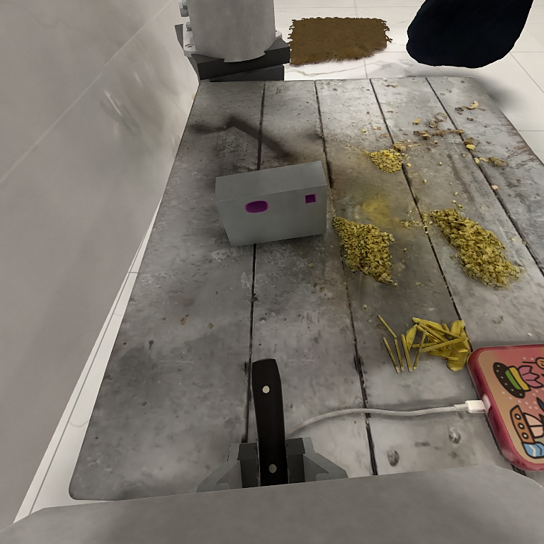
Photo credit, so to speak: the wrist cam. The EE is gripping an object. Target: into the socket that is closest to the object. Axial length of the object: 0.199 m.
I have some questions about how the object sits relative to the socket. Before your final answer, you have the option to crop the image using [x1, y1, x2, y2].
[70, 170, 400, 500]
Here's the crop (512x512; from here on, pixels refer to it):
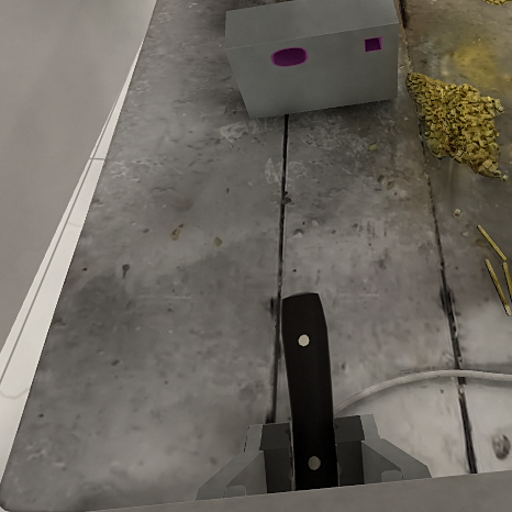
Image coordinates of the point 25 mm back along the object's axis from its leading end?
[306, 357]
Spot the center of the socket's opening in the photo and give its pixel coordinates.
[289, 57]
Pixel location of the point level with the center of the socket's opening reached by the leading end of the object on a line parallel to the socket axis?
[286, 62]
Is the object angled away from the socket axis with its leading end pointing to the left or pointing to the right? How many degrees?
0°
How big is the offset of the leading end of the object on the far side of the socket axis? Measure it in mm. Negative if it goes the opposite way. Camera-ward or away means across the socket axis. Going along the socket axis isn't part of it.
3.6
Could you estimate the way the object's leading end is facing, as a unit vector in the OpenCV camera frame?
[-0.08, -0.87, 0.48]
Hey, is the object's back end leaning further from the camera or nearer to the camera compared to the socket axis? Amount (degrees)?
further, 7°
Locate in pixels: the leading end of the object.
[301, 293]
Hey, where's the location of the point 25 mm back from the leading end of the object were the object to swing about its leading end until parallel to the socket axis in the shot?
[305, 356]
